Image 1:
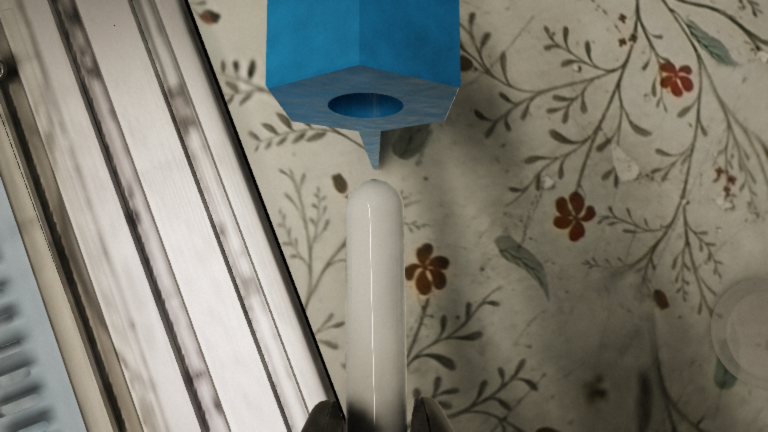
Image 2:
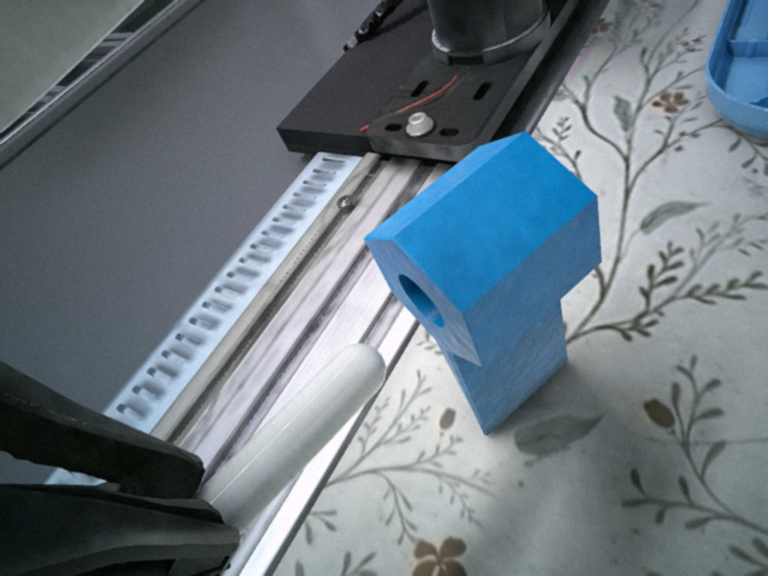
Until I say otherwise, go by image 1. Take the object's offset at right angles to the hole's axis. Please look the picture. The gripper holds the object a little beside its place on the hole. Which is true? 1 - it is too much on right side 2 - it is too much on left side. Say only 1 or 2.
1
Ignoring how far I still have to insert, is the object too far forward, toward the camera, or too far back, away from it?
It's too far back.
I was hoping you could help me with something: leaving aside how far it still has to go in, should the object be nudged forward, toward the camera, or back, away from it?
forward
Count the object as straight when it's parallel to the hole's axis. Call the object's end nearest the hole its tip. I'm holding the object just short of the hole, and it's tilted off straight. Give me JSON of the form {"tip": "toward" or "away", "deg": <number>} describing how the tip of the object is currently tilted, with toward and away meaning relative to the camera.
{"tip": "toward", "deg": 7.6}
